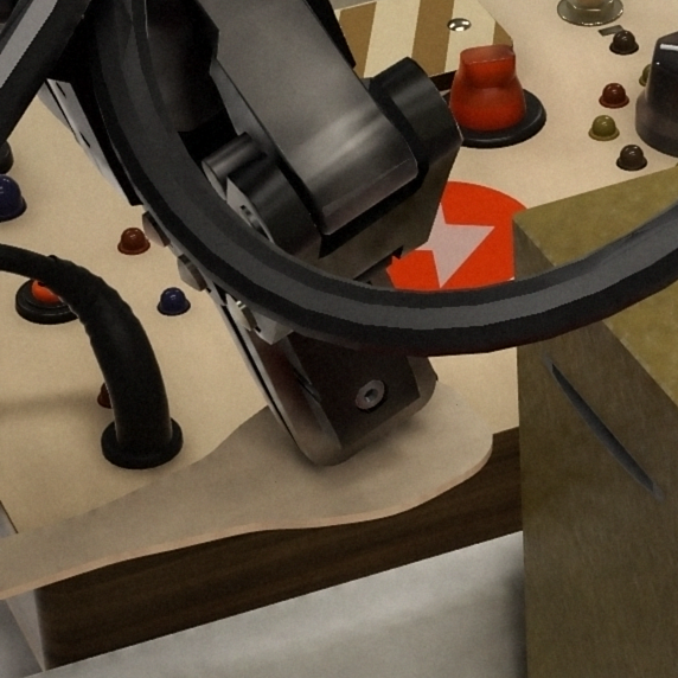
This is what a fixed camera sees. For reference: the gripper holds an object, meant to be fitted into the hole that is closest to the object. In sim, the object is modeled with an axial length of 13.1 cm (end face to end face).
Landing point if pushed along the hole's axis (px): [574, 381]
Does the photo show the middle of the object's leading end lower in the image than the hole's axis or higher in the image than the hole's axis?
Higher
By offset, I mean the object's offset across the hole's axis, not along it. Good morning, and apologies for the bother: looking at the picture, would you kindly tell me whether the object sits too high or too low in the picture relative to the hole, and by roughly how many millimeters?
Too high, by 8 mm
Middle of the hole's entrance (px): [601, 431]
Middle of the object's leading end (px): [473, 412]
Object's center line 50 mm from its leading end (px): [153, 514]
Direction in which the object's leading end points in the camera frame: [0.86, -0.27, 0.42]
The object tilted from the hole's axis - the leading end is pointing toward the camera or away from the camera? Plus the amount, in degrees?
Away, 4.2 degrees
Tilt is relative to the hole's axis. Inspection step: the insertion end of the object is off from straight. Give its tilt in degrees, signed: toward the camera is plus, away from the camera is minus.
-4.2°
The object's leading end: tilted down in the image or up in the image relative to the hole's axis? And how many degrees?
Up, 0.6 degrees
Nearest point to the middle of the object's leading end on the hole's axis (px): [499, 463]
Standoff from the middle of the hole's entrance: 16 mm
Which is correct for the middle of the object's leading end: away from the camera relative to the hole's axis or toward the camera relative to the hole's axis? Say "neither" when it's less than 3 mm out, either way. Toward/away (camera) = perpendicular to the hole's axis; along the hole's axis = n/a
Away
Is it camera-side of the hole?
No.
